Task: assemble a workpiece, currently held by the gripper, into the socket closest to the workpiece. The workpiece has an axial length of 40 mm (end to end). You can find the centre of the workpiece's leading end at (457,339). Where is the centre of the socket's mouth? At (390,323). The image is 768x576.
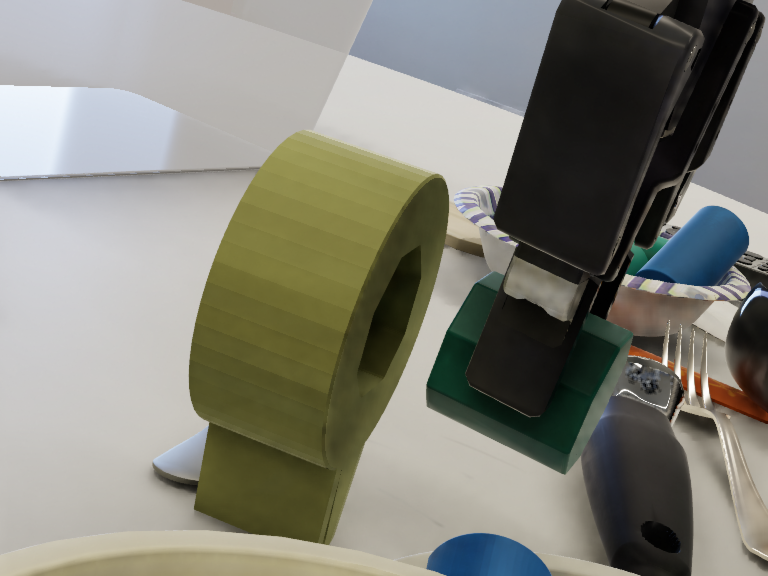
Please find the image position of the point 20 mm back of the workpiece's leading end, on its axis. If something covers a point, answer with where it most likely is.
(527,372)
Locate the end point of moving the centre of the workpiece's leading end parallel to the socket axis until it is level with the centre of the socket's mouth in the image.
(392,315)
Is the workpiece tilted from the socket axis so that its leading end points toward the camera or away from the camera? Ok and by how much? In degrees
away, 1°
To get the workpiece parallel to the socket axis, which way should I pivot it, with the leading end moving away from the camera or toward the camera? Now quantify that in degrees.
toward, 1°
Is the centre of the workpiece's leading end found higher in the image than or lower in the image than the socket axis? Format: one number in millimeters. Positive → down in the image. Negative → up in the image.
-2.2
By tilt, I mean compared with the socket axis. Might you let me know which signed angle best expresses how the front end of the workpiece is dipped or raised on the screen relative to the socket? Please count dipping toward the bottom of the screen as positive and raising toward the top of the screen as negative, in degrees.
-5°
